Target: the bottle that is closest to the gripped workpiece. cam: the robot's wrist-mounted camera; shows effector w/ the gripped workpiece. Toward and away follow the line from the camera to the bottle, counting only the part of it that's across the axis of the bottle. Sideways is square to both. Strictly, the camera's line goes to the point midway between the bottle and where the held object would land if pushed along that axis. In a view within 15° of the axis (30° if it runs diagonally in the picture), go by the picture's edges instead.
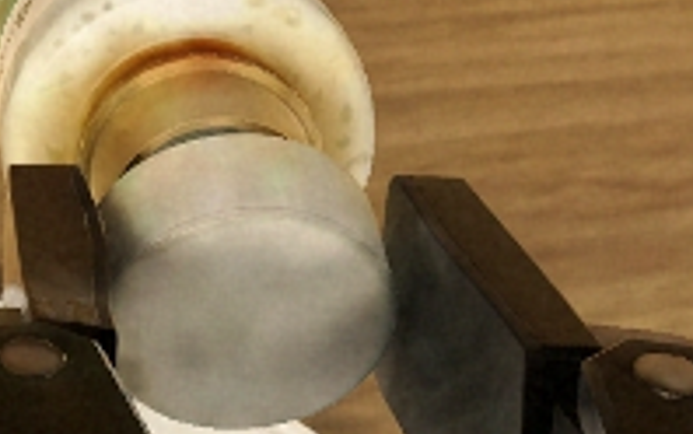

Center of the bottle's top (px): [218, 220]
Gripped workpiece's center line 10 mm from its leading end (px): [246, 319]
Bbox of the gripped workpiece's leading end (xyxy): [80, 128, 374, 352]
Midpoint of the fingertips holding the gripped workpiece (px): [222, 259]
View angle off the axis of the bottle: 26.3°
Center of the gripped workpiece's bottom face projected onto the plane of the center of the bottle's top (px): [211, 205]
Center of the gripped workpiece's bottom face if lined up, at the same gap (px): [233, 261]
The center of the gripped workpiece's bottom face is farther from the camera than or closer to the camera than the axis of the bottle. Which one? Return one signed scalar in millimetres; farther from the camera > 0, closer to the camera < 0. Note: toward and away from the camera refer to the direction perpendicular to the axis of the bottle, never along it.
-1.8
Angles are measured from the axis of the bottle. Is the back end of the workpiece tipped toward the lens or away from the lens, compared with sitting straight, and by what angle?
Away from the lens, 14.6°
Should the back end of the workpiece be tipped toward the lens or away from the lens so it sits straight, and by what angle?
Toward the lens, 14.6°
